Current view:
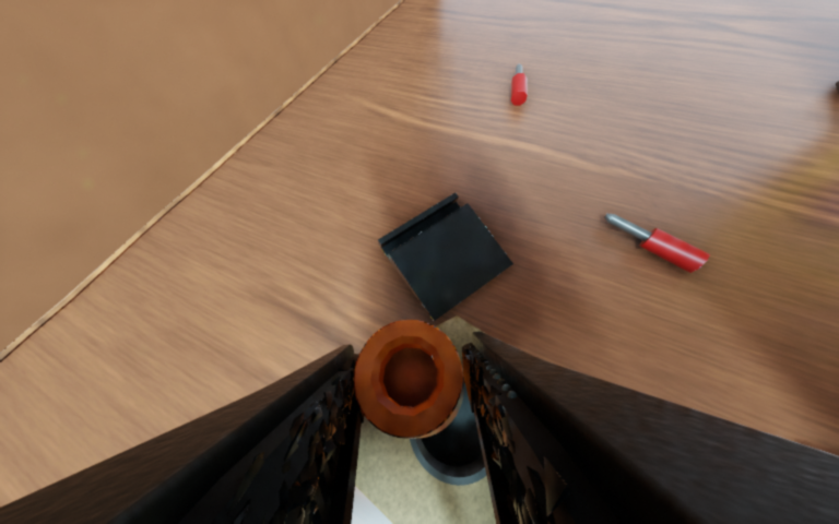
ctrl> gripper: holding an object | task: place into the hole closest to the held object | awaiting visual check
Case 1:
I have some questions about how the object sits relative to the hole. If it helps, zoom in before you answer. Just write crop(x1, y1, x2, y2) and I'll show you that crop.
crop(280, 230, 560, 510)
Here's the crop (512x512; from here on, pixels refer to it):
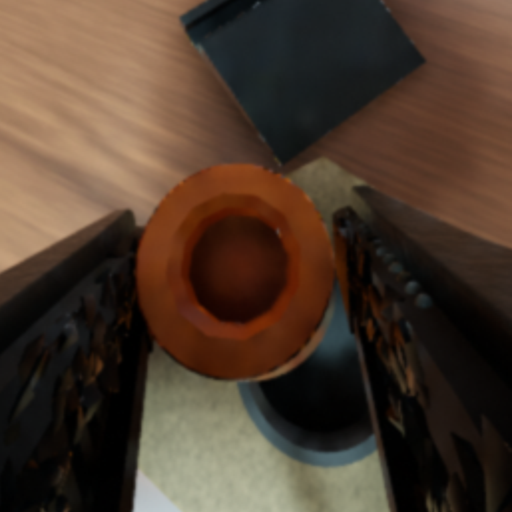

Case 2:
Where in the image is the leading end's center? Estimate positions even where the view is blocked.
(251, 278)

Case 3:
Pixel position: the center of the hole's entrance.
(320, 354)

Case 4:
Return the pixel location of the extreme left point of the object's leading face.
(167, 278)

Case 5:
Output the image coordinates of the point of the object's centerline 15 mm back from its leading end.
(243, 270)

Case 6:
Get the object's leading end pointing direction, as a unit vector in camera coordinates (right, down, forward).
[0.07, 0.48, 0.88]

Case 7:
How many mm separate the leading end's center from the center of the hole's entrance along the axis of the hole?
Hard to tell from nearly end-on: roughly 12 to 24 mm. A side view would help.

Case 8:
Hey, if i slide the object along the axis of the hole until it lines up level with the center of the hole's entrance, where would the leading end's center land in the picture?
(260, 284)

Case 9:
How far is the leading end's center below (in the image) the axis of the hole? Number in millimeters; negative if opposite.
-12.8

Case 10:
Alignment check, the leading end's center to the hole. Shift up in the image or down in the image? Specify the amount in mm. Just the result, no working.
12.8 mm down

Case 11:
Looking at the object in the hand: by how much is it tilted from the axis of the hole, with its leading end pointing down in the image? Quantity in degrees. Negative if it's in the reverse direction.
1
